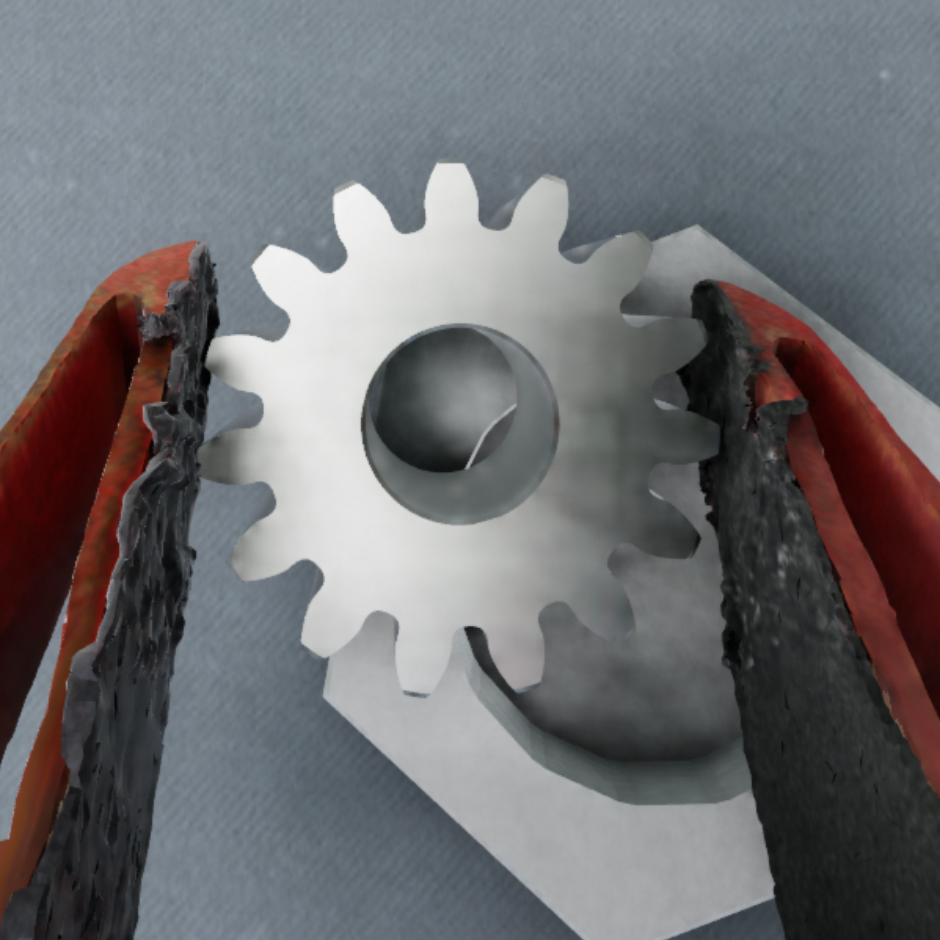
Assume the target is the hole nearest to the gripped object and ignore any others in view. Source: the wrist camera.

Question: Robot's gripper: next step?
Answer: Swing the gripped object's back end 7° to the left and 7° toward the top of the picture, pivoting on its leading end. Move the gripped object 21.3 mm to the right and 17.1 mm toward the bottom of the picture. Then guide it straight in.
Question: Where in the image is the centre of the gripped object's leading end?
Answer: [442, 396]
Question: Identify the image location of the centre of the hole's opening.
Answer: [656, 570]
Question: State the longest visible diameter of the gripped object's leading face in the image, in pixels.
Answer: 421 px
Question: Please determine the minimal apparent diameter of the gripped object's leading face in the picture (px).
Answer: 411 px
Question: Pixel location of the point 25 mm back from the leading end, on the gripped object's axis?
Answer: [460, 423]
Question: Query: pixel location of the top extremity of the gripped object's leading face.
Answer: [443, 188]
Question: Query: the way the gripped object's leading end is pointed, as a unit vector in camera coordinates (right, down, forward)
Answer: [-0.04, 0.10, 0.99]
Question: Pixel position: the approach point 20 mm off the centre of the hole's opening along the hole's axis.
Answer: [686, 596]
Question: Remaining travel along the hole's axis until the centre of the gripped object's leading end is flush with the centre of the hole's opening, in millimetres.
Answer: Hard to tell when looking along the axis: about 0 to 14 mm. A side view would settle it.
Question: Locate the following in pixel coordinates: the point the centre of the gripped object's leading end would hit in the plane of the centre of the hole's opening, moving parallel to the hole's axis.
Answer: [444, 398]
